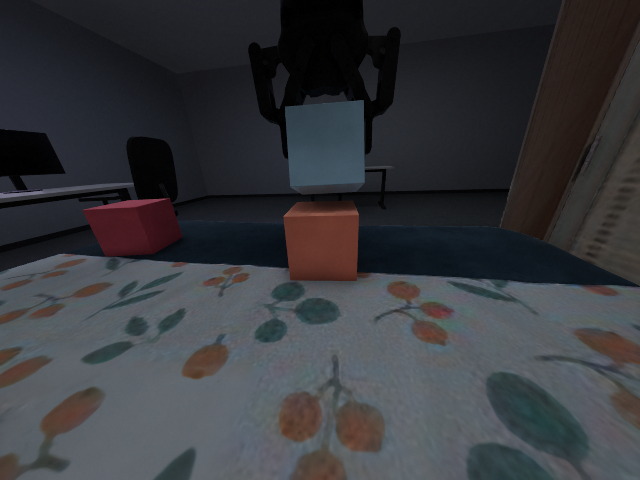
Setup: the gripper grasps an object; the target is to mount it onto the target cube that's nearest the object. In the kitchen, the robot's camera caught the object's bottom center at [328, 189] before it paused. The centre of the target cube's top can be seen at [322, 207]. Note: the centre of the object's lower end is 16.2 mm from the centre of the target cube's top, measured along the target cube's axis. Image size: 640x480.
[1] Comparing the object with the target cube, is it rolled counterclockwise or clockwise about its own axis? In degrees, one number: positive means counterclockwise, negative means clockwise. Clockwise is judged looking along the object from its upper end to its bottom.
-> 1

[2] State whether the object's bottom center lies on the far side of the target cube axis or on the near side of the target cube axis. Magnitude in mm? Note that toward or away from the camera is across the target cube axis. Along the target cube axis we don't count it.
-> Hard to tell from this view: probably between 8 mm to the far side and 29 mm to the far side. A closer look or another angle would help.

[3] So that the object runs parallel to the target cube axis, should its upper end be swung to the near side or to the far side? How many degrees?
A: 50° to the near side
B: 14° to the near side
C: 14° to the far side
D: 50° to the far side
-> B
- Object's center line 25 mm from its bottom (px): [327, 166]
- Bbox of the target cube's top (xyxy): [282, 200, 359, 216]
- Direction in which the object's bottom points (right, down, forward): [0.04, 0.99, 0.13]
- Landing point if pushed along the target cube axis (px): [328, 204]
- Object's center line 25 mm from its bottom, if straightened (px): [327, 165]
